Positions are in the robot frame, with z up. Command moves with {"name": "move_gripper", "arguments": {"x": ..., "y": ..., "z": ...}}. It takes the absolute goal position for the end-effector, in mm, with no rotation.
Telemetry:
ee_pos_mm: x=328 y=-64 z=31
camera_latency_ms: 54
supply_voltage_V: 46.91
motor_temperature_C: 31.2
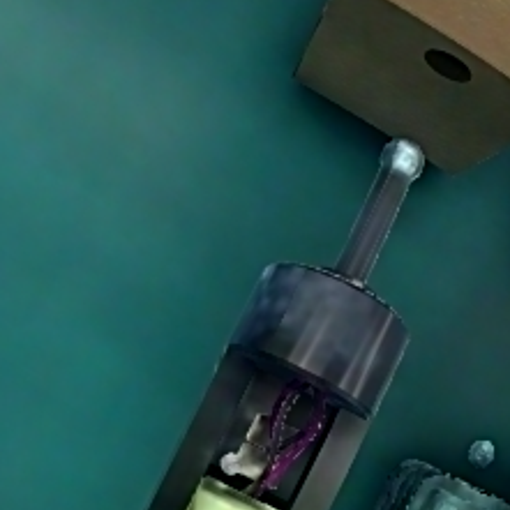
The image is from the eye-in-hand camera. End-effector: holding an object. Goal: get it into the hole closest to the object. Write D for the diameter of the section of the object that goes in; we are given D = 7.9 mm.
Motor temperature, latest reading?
31.2 C
